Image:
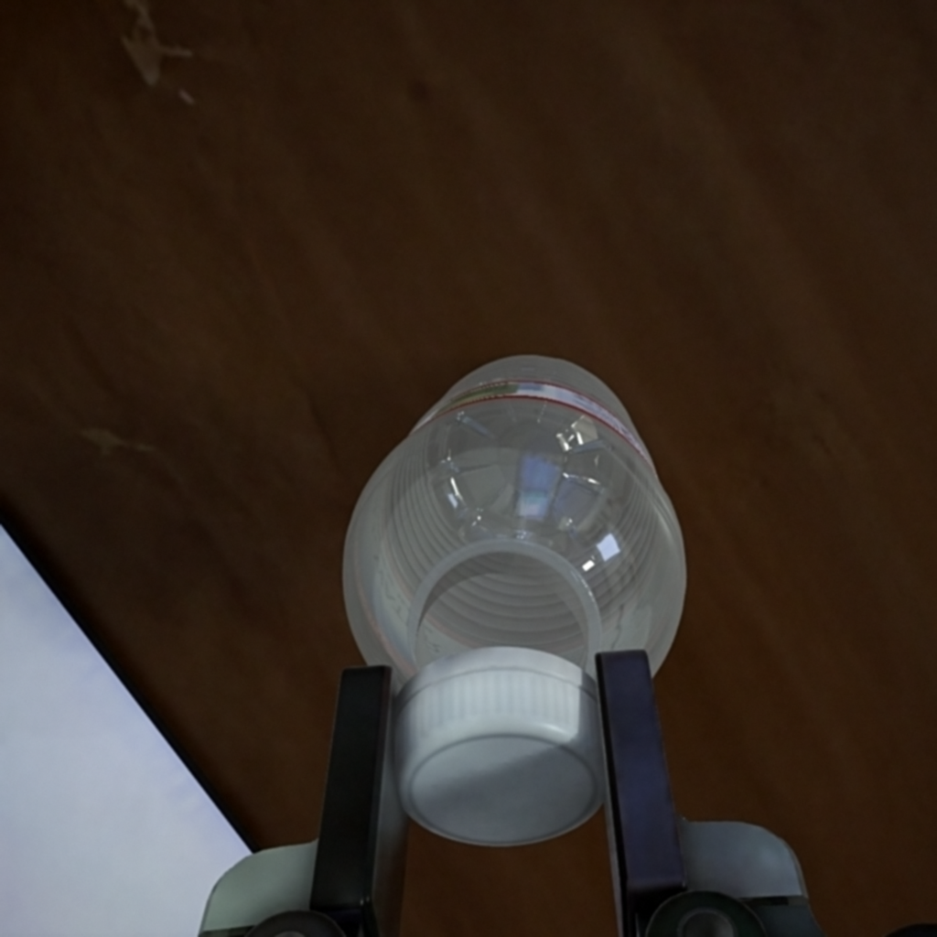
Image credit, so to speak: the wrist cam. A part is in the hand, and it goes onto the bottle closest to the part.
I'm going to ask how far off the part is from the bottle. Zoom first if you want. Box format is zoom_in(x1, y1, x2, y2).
zoom_in(310, 440, 730, 860)
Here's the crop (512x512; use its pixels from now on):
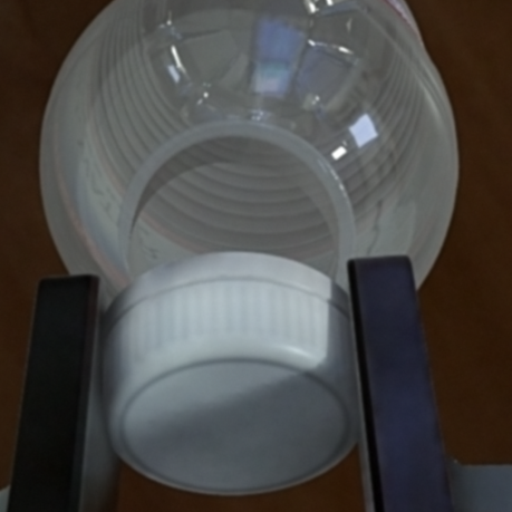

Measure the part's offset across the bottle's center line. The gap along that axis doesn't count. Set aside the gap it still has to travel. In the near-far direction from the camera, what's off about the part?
It's too far from the camera.

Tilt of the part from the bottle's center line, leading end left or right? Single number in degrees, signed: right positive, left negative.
-8

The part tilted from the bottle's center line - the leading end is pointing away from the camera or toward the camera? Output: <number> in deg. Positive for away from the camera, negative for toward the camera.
-31

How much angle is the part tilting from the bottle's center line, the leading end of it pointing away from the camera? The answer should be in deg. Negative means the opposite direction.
-31

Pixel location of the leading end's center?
(231, 336)

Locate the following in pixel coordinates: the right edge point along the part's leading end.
(360, 341)

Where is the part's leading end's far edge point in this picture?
(209, 411)

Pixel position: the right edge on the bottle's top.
(337, 280)

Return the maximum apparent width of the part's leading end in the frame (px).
262

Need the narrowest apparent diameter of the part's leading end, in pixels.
162

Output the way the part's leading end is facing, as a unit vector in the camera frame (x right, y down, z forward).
[-0.01, -0.65, 0.76]

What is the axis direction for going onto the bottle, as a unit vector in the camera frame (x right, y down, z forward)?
[0.08, -0.16, 0.98]

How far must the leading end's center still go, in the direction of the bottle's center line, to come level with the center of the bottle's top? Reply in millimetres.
10 mm

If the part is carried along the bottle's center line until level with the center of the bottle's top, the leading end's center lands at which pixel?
(235, 303)
